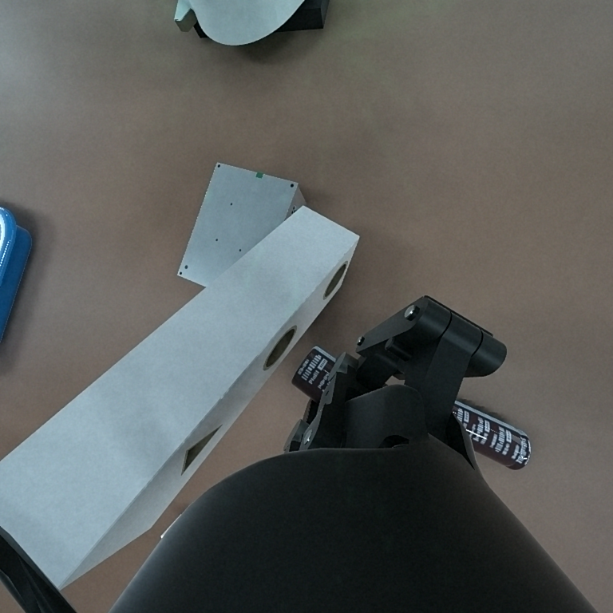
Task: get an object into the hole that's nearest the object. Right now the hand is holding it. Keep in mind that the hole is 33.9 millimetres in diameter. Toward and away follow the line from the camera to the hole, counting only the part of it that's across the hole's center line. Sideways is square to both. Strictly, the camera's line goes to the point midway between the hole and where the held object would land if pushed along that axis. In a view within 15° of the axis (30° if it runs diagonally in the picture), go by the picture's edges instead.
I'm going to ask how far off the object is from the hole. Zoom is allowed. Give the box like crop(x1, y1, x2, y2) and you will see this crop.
crop(250, 300, 350, 400)
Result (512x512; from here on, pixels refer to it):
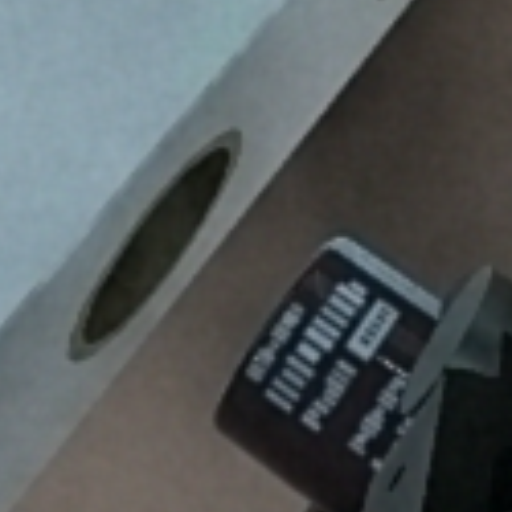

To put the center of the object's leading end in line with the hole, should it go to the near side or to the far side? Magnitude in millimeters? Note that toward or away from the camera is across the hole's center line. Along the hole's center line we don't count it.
Hard to tell from this view: somewhere between 6.0 mm to the near side and 7.0 mm to the far side. I'd look again from closer, or from another side.

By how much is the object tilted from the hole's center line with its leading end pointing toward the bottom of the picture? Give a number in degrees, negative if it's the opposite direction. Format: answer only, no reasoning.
0
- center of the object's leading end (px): (275, 327)
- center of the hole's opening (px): (159, 244)
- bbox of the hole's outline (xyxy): [82, 146, 229, 343]
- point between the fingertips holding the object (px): (446, 441)
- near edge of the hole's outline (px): (137, 229)
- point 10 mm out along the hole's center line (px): (215, 285)
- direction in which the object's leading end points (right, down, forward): [-0.82, -0.53, 0.23]
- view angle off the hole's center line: 78°
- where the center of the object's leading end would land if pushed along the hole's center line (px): (164, 246)
